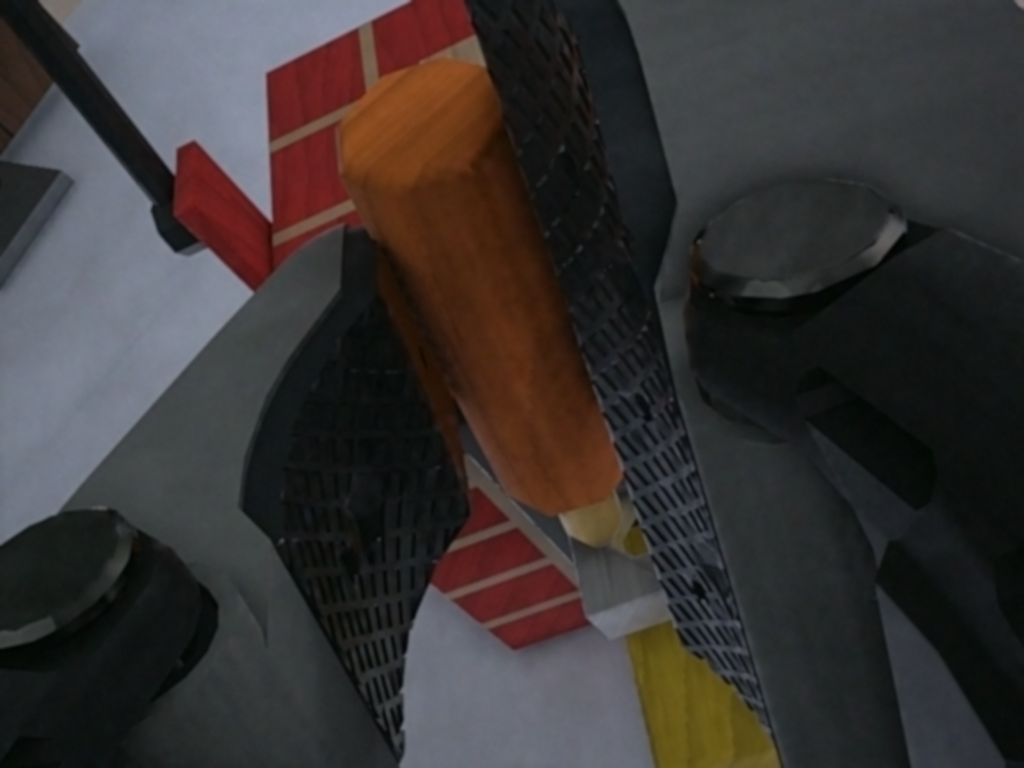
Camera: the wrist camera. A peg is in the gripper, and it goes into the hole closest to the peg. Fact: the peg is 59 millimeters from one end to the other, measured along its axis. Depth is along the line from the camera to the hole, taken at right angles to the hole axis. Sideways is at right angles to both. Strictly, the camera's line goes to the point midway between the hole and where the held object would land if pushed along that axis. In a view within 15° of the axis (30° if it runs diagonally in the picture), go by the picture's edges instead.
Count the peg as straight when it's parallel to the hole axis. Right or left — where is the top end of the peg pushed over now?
It is pushed over to the right.
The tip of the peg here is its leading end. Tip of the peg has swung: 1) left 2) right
1
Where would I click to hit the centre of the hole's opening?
(637, 519)
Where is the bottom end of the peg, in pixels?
(601, 535)
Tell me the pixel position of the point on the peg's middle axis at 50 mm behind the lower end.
(459, 205)
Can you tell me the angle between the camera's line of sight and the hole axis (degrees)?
31.4 deg
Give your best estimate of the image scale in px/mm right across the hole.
9.4
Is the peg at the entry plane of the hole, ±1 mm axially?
yes
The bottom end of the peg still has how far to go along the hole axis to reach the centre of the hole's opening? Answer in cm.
0.1 cm
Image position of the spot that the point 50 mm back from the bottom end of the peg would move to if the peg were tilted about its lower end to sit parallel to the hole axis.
(365, 264)
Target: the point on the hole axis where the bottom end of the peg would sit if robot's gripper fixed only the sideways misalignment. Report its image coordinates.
(636, 516)
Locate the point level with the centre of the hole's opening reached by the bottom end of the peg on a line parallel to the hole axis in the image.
(602, 537)
